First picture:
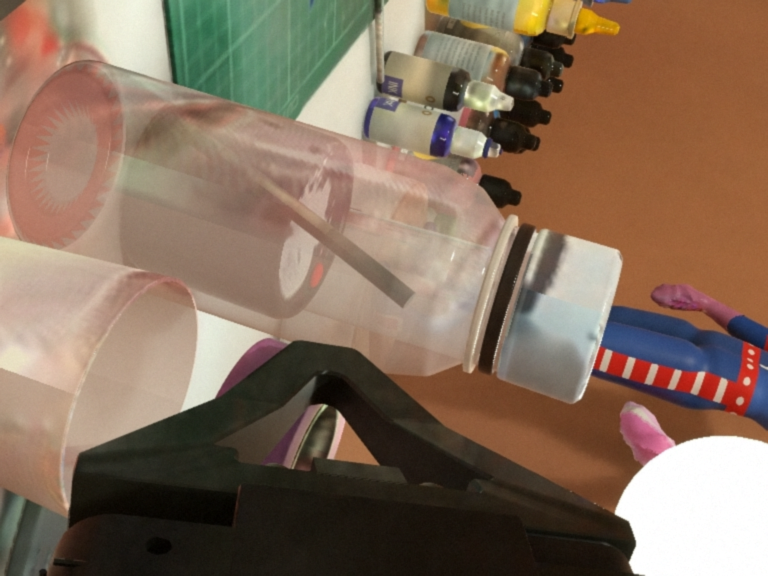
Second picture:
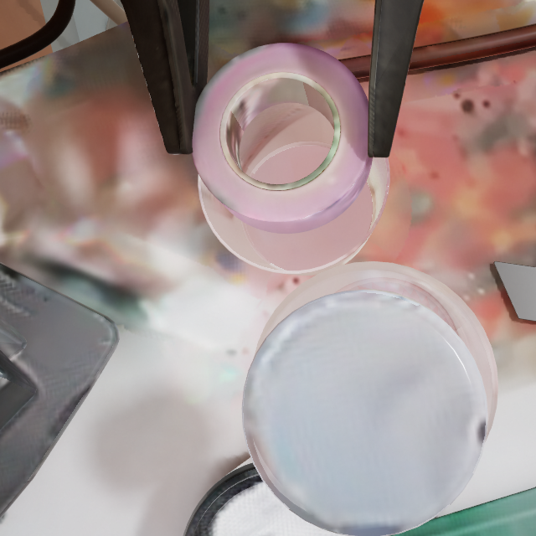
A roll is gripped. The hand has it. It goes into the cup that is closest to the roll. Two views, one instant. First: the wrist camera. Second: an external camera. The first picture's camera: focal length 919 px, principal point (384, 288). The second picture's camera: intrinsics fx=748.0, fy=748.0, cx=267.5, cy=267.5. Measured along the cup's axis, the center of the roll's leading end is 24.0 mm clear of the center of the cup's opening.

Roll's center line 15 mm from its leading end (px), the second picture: (280, 133)
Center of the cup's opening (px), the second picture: (292, 177)
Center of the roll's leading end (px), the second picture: (288, 150)
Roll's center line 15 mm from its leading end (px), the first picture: (301, 460)
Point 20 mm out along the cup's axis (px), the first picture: (221, 429)
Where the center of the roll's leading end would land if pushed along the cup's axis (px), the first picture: (132, 399)
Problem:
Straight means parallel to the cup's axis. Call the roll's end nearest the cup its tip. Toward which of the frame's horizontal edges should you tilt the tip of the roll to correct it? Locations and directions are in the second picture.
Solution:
Toward the top edge
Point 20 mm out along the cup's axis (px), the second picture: (284, 161)
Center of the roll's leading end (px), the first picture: (235, 434)
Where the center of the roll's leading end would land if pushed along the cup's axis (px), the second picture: (297, 171)
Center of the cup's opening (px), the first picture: (137, 400)
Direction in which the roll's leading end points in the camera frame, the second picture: [0.15, 0.12, 0.98]
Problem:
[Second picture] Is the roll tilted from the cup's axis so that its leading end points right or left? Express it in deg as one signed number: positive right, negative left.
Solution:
1
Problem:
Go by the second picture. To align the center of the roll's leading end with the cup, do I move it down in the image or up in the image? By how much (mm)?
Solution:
Down, 1.8 mm
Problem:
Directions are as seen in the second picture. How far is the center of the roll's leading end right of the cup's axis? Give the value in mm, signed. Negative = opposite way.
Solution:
1.5
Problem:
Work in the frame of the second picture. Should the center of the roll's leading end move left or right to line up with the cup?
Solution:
Left
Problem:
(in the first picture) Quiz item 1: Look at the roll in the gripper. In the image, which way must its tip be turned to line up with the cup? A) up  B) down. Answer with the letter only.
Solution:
B
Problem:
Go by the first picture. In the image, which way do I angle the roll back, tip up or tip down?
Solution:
Tip down
